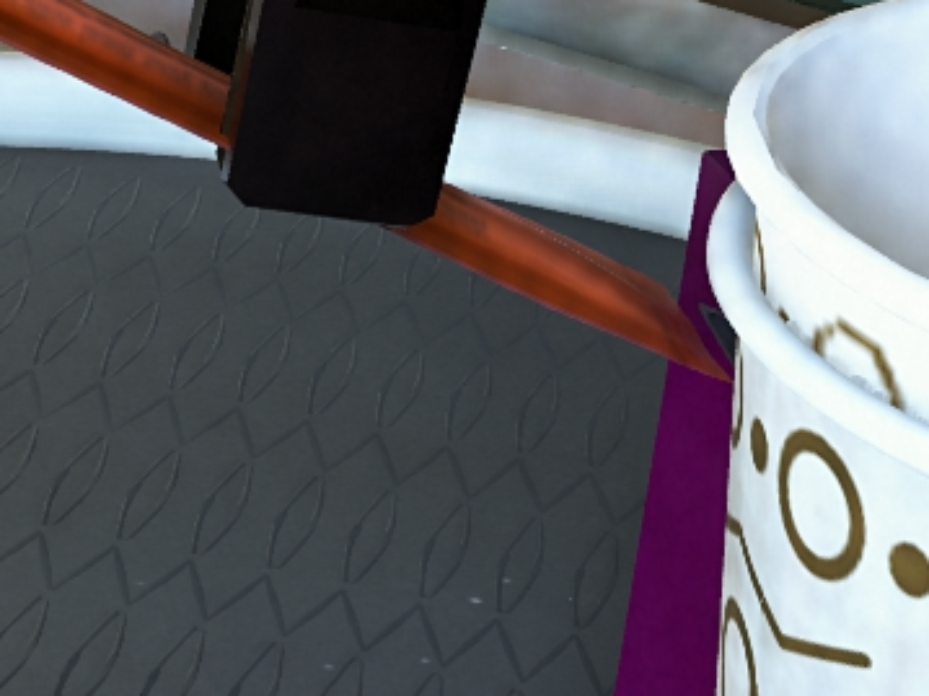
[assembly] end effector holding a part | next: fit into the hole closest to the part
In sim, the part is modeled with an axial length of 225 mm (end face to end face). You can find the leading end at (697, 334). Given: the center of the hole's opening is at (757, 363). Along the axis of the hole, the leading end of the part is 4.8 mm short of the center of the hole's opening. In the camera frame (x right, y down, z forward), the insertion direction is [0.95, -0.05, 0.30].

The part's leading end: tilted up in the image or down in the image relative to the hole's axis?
Down

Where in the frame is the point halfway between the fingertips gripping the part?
(295, 157)

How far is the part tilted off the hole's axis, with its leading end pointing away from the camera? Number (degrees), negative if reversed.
6.4

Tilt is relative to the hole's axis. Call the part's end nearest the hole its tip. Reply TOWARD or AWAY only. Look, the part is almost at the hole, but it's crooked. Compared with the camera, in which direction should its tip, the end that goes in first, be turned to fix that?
TOWARD

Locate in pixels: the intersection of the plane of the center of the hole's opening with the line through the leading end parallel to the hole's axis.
(738, 332)

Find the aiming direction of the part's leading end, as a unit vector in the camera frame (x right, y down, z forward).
[0.84, 0.38, 0.38]

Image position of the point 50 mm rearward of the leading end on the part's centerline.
(295, 139)

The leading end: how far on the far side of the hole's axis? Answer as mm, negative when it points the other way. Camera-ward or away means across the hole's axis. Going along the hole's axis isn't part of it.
4.6

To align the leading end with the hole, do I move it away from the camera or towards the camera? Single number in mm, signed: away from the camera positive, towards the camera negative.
-4.6
